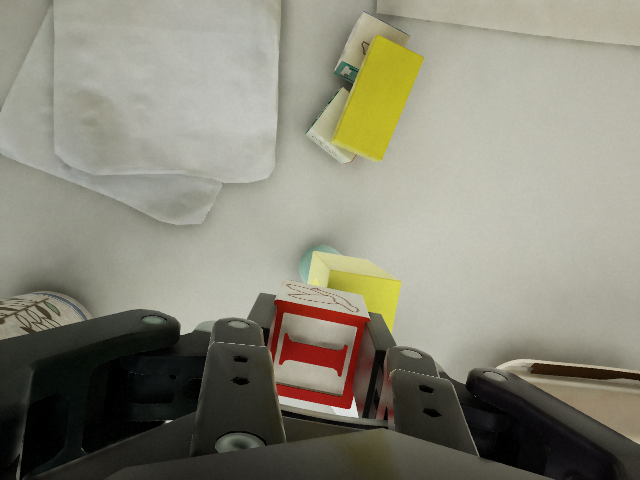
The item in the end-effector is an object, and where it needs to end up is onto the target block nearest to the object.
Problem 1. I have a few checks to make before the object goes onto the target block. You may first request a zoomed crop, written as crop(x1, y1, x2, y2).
crop(190, 190, 480, 480)
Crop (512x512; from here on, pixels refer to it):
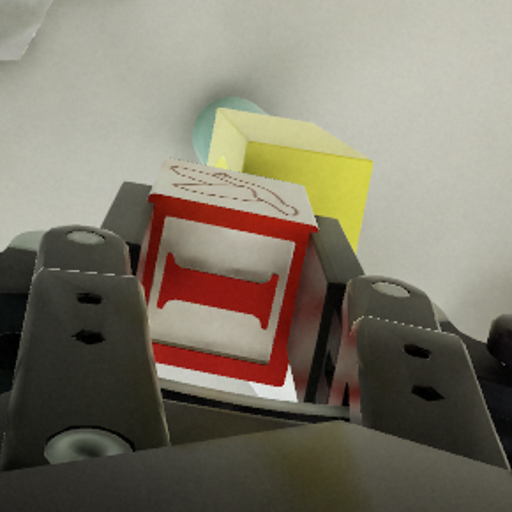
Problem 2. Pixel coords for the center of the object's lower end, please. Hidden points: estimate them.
(220, 239)
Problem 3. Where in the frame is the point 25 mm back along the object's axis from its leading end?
(218, 282)
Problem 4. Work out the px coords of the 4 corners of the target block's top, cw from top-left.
(247, 140), (375, 160), (350, 287), (223, 269)
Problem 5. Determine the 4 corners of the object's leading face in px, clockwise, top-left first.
(163, 156), (306, 185), (275, 321), (135, 293)
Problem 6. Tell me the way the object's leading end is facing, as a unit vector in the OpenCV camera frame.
[0.01, -0.13, 0.99]
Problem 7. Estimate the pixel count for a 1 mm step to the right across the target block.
4.4
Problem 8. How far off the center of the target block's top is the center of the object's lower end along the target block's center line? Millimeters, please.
11 mm
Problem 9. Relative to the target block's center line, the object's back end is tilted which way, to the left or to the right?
Left
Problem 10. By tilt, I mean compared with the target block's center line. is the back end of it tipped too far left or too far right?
left
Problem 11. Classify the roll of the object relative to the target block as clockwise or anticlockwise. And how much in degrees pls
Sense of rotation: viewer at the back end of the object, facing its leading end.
Clockwise, 1°
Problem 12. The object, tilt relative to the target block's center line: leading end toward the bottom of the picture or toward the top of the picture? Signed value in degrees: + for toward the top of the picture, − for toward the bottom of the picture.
+1
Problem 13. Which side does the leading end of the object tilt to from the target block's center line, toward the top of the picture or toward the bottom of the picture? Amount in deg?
Up, 1°
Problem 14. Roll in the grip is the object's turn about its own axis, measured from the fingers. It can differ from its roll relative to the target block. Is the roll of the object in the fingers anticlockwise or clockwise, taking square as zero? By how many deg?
Clockwise, 1°
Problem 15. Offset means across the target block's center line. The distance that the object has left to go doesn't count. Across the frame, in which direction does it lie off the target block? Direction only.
left
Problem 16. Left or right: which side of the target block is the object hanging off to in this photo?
left
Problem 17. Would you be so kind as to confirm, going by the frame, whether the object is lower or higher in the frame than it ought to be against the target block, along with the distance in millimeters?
Lower, 2 mm
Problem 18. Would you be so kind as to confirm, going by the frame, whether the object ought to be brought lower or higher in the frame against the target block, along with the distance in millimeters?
Higher, 2 mm
